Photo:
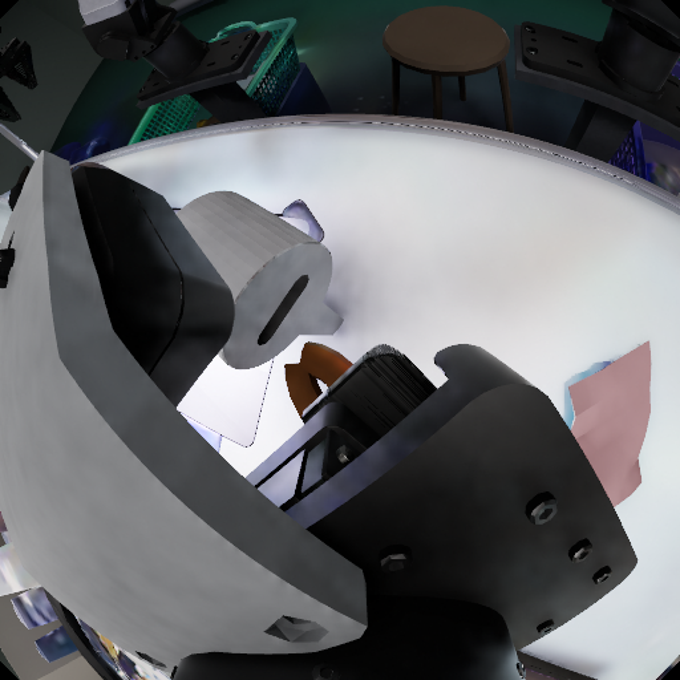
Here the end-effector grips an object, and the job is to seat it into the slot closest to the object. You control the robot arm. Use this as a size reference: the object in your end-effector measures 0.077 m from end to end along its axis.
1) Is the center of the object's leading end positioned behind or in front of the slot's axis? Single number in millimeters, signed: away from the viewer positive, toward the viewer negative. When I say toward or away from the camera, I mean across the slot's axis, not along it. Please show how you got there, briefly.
Leading end at (297,353), slot at (282,310)
Gap along the axis ≈ 12.4 mm
Pushed straight in, it lands at (278,337)
Its miss has a component of 13.3 px away from the viewer
Scale that way ≈ 0.98 px/mm
Offset = 13.3 / 0.98 = 13.6 mm
So: 13.6
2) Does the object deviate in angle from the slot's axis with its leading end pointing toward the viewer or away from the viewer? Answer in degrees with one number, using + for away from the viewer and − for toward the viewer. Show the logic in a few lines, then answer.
Leading end at (297,353)
10 mm back along its center line: (309,369)
If it were straight, that would be at (313,366)
The difference has a component of 0.3 px toward the viewer
At about 0.66 px/mm, that's 0.3 / 0.66 = 0.5 mm
Its back end leans asin(0.5 / 10) = 3° that way, so its leading end points away from the viewer
So: 3
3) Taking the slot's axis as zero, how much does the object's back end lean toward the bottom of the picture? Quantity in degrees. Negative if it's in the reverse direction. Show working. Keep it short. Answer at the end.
Leading end at (297,353)
10 mm back along its center line: (309,369)
If it were straight, that would be at (313,366)
The difference has a component of 4.4 px toward the bottom of the picture
At about 2.24 px/mm, that's 4.4 / 2.24 = 2.0 mm
Its back end leans asin(2.0 / 10) = 12° that way, so its leading end points toward the top of the picture
So: 12
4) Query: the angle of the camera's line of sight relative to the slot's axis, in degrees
63°
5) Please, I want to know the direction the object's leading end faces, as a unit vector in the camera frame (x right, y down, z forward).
[-0.61, -0.72, 0.33]
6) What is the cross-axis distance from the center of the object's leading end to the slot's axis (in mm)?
17.2 mm
